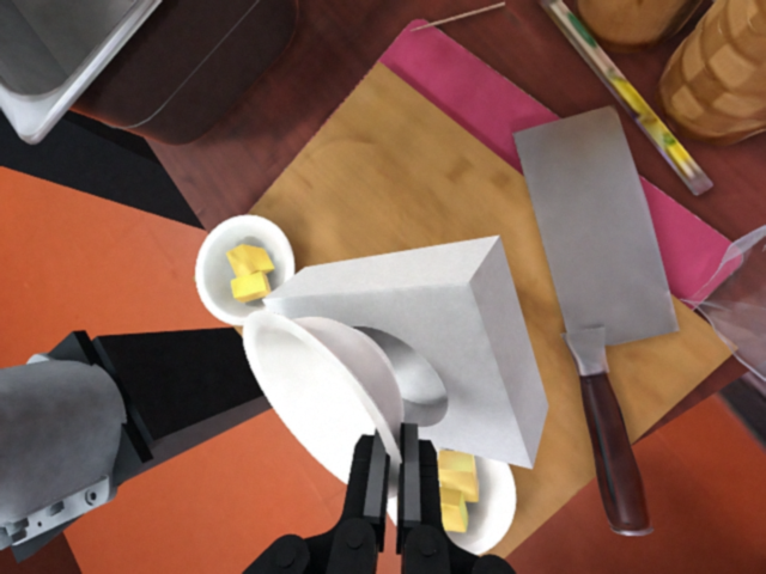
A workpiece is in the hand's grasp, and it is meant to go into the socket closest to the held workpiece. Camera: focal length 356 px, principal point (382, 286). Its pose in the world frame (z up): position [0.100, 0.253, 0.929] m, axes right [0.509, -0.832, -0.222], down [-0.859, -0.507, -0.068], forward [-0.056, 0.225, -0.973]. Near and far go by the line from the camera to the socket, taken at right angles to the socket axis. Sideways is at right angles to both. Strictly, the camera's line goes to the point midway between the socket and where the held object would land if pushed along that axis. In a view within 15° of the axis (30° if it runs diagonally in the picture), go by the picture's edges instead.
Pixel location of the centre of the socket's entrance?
(385, 379)
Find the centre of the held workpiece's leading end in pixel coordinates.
(363, 362)
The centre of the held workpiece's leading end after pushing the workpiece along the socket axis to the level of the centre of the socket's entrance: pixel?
(377, 346)
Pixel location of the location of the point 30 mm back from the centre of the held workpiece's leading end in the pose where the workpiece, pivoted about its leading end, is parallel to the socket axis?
(325, 409)
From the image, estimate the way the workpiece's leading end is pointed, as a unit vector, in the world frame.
[0.68, -0.15, -0.71]
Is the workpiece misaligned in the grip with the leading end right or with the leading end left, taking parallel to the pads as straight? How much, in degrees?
right, 34°
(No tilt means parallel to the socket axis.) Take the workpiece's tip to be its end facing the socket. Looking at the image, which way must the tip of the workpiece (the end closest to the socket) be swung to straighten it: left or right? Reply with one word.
left
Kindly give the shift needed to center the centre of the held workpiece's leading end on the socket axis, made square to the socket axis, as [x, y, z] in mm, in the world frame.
[-15.6, -11.3, -14.2]
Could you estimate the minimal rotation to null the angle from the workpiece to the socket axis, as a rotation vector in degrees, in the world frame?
[6, 1, 6]
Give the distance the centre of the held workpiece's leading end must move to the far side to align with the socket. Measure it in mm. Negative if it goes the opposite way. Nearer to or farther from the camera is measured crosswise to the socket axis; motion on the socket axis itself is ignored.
+19.3
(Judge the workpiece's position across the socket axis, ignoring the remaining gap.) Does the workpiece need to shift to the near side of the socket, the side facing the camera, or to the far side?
far
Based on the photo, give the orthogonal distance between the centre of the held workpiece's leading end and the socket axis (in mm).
23.9 mm
